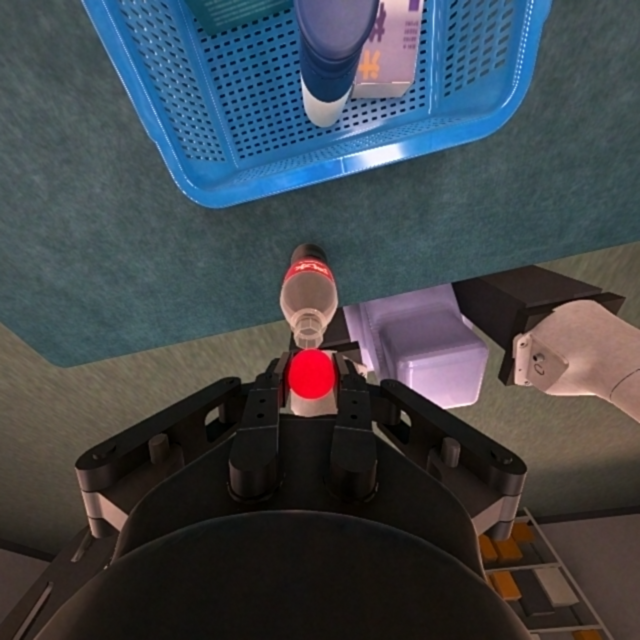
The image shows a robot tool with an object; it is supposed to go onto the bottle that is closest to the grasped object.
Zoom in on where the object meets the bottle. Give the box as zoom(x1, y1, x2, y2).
zoom(270, 280, 380, 390)
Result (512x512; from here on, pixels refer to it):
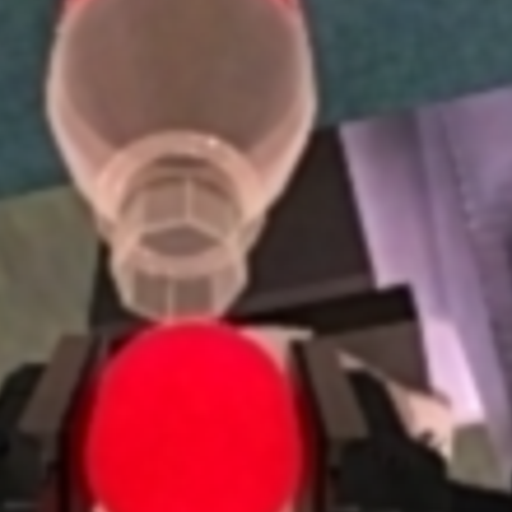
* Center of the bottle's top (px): (179, 274)
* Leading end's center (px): (195, 408)
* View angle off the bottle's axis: 36°
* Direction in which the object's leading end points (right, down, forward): [-0.03, -0.25, 0.97]
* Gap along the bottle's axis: 30.6 mm
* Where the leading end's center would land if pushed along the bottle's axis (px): (195, 284)
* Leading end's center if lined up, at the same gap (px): (175, 396)

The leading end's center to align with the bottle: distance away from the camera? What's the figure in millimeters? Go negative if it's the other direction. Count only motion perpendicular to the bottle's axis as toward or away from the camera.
-2.2

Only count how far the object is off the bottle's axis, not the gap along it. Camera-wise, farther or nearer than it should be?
Farther

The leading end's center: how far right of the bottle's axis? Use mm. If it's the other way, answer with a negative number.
3.0

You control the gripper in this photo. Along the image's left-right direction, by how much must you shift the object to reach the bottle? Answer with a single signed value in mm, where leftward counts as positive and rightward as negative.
+3.0 mm

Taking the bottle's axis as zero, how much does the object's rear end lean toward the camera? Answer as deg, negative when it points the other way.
17

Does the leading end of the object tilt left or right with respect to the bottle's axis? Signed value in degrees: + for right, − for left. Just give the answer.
1
